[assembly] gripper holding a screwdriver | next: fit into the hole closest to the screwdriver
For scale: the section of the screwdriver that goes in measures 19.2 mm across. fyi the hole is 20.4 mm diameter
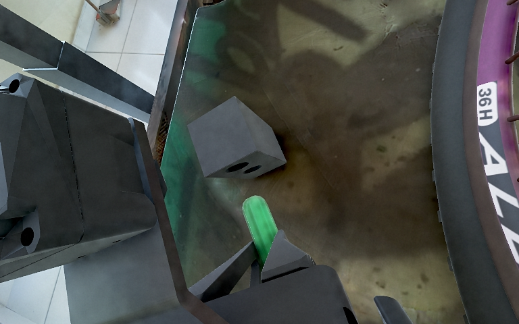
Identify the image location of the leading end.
(250, 197)
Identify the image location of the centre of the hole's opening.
(237, 167)
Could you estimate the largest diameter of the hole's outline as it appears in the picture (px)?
25
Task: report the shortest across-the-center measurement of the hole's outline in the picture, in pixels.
6
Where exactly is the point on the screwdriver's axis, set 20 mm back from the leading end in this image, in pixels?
(260, 221)
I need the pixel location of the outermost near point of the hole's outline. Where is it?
(235, 164)
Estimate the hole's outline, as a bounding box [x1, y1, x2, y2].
[225, 162, 248, 172]
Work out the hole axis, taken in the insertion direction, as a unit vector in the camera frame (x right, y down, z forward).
[-0.37, -0.90, 0.22]
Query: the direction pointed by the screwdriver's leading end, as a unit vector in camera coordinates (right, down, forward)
[-0.38, -0.89, 0.25]
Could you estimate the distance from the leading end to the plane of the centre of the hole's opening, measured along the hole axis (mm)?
27.2
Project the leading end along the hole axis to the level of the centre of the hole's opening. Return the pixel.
(238, 165)
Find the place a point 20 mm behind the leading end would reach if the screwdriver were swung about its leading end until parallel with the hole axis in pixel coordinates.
(260, 222)
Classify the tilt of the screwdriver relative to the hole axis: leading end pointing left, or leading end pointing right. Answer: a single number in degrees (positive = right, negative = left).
-1
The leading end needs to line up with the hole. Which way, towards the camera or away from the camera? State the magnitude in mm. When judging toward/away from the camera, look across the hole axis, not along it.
Unclear from this view: probably between 7.0 mm towards and 8.0 mm away. I'd look again from closer, or from another side.
